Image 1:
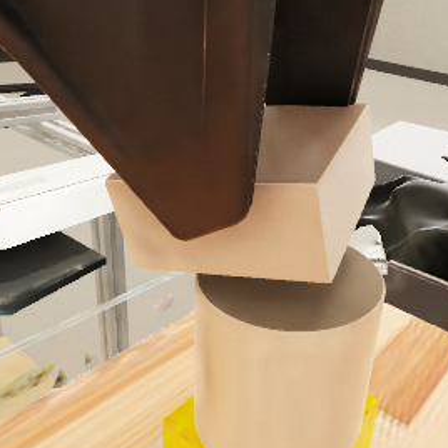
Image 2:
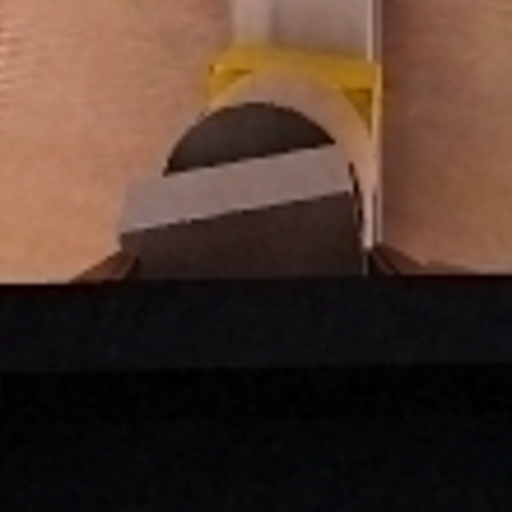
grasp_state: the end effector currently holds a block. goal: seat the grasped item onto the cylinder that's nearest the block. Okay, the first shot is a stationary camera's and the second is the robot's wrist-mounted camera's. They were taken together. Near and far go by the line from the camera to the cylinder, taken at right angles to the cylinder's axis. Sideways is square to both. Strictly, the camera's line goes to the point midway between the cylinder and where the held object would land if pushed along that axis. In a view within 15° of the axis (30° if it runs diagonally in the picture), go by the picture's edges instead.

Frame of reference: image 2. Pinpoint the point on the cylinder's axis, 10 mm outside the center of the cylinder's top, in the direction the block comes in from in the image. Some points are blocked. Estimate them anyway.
[247, 235]

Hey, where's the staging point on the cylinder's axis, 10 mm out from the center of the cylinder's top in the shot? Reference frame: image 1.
[297, 217]

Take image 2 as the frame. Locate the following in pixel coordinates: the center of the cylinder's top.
[258, 214]

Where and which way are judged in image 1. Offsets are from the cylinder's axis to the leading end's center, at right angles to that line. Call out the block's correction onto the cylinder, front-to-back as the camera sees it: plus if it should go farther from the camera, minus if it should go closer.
-1.8 mm

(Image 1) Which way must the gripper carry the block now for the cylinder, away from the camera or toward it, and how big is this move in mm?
Toward the camera, 1.8 mm.

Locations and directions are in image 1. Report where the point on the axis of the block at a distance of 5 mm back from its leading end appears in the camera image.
[262, 193]

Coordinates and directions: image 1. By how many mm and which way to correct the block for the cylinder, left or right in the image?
4.6 mm right

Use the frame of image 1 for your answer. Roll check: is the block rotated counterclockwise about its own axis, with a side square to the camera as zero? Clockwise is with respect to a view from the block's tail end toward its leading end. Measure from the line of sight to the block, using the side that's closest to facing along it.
no

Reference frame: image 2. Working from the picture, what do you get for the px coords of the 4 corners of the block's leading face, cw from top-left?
[125, 181], [343, 141], [380, 363], [160, 404]

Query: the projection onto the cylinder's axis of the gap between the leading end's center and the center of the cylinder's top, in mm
8.0

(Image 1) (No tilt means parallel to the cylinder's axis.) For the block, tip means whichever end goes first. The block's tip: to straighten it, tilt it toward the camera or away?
Toward, by 4°.

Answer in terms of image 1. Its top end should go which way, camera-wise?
Away from the camera.

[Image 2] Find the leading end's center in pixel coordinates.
[252, 271]

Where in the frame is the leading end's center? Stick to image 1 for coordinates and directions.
[267, 221]

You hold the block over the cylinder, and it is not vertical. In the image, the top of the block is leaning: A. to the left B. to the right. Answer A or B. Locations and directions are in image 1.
A

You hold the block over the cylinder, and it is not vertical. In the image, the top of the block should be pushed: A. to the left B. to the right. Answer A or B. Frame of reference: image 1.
B

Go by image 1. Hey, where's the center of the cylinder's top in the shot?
[292, 272]

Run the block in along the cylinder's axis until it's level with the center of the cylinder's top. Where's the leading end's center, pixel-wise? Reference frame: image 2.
[261, 253]

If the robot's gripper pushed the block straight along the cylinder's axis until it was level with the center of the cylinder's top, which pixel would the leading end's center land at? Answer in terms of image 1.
[264, 265]
